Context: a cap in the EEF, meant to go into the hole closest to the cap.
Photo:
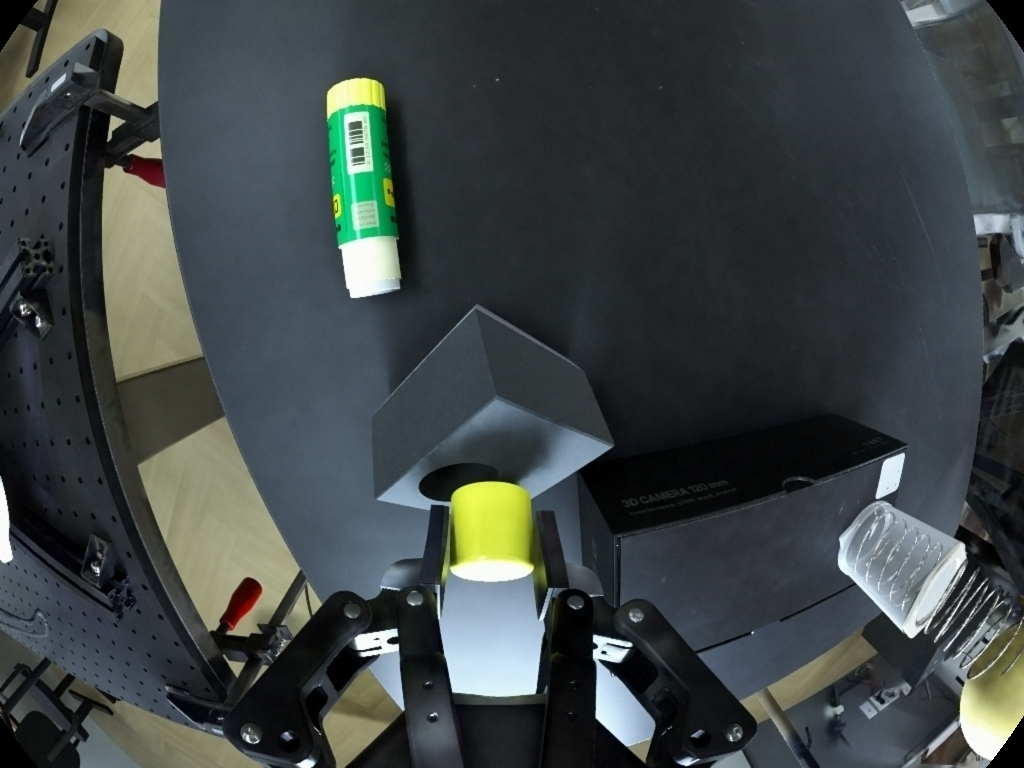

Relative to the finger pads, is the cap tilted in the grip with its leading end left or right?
left
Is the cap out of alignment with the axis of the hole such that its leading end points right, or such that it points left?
right
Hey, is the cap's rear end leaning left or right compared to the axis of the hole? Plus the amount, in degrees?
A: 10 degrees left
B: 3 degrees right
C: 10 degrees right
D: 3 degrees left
A
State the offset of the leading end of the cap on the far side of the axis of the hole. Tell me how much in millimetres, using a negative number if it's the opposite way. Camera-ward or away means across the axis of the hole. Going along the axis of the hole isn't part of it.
4.2
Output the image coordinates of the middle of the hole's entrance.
(459, 483)
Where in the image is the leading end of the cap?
(491, 499)
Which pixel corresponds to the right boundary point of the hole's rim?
(500, 476)
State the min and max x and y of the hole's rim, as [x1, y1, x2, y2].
[418, 462, 500, 501]
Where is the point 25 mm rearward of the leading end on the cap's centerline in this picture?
(491, 560)
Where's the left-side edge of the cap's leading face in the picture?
(451, 500)
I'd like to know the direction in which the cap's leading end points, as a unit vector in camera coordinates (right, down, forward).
[-0.03, -0.76, 0.65]
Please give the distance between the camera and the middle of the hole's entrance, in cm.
16.4 cm
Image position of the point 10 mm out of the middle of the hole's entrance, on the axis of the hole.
(463, 507)
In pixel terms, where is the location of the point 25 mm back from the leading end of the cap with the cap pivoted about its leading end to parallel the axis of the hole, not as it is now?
(504, 559)
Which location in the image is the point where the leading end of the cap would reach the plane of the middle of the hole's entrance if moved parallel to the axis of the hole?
(487, 483)
